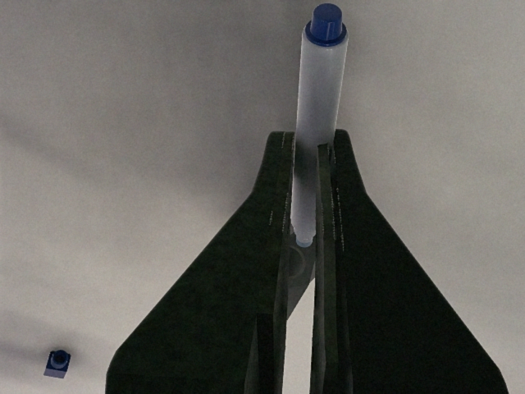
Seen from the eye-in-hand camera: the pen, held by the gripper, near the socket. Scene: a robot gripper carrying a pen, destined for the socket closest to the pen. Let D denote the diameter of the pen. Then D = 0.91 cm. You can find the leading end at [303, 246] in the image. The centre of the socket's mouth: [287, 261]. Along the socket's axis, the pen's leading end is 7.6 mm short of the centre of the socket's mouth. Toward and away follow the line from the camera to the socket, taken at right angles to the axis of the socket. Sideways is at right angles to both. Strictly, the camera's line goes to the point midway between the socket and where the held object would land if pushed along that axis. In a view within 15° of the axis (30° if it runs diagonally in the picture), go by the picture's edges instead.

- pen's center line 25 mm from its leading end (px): [308, 203]
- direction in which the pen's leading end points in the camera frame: [0.01, 0.55, 0.83]
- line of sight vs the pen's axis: 29°
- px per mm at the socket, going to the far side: 2.7
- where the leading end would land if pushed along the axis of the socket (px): [298, 256]

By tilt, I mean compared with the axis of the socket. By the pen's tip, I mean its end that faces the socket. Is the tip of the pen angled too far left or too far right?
Too far right

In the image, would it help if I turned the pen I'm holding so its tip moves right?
No

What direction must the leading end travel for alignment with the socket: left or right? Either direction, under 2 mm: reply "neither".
left

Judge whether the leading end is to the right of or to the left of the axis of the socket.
right

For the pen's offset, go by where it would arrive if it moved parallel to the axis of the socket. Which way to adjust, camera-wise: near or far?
Near.

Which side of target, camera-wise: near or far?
Far.
